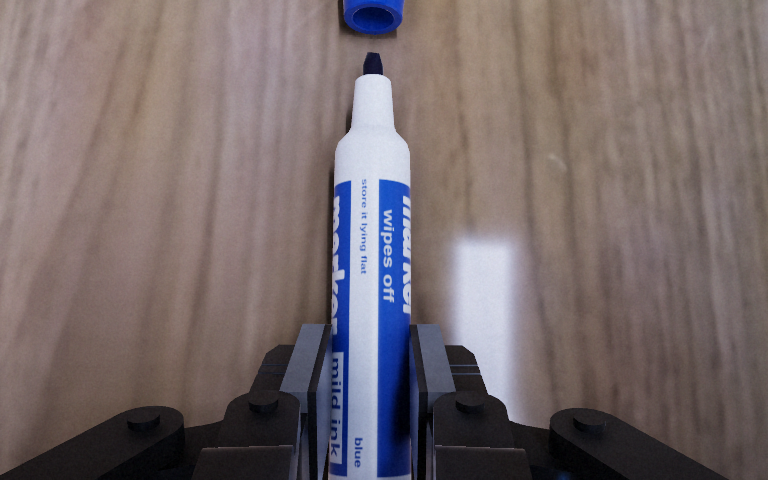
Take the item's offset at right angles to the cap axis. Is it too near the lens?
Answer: Yes
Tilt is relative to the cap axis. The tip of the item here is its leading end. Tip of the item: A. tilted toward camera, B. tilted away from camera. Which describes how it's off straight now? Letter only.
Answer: A
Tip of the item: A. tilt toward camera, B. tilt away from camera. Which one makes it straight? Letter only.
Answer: B
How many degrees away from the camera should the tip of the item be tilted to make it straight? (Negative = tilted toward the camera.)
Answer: 3°
